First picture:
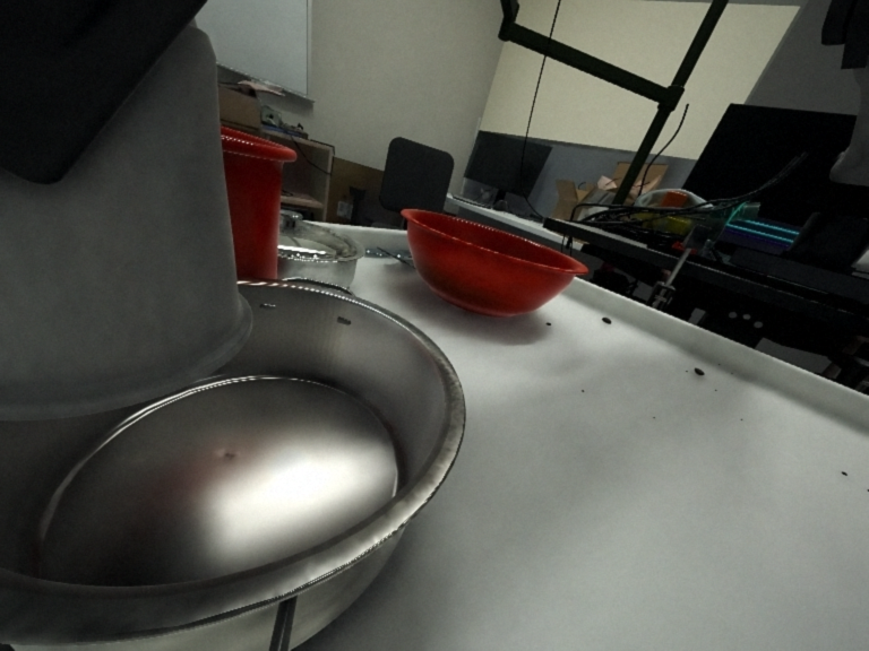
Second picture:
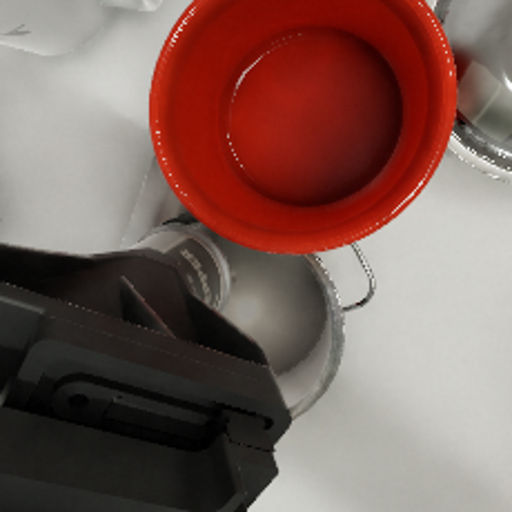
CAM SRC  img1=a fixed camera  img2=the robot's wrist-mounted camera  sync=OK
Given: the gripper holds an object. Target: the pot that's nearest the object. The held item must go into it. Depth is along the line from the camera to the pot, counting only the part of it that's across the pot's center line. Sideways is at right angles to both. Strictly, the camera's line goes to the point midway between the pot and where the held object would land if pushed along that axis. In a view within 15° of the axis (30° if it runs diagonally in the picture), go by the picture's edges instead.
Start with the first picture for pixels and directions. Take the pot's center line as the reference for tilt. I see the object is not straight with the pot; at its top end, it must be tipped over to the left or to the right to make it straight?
It must be tipped to the right.
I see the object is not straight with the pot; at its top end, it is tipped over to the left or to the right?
It is tipped to the left.
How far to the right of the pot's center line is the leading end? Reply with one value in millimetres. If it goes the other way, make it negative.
-25.2
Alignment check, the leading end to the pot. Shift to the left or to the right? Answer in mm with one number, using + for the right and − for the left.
+25.2
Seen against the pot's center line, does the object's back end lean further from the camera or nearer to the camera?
nearer
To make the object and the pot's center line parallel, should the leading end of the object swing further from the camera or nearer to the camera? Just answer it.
nearer
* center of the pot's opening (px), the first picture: (267, 356)
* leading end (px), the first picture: (116, 328)
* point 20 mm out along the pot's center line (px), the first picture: (270, 278)
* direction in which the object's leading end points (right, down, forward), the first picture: [-0.27, 0.82, 0.50]
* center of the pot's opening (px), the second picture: (221, 323)
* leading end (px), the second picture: (179, 276)
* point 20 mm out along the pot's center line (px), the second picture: (209, 340)
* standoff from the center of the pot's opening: 4.9 mm
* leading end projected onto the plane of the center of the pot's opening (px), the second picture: (183, 273)
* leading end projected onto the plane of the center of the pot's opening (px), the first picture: (120, 349)
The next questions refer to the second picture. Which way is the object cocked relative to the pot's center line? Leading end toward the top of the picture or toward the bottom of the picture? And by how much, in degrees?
up, 2.4°
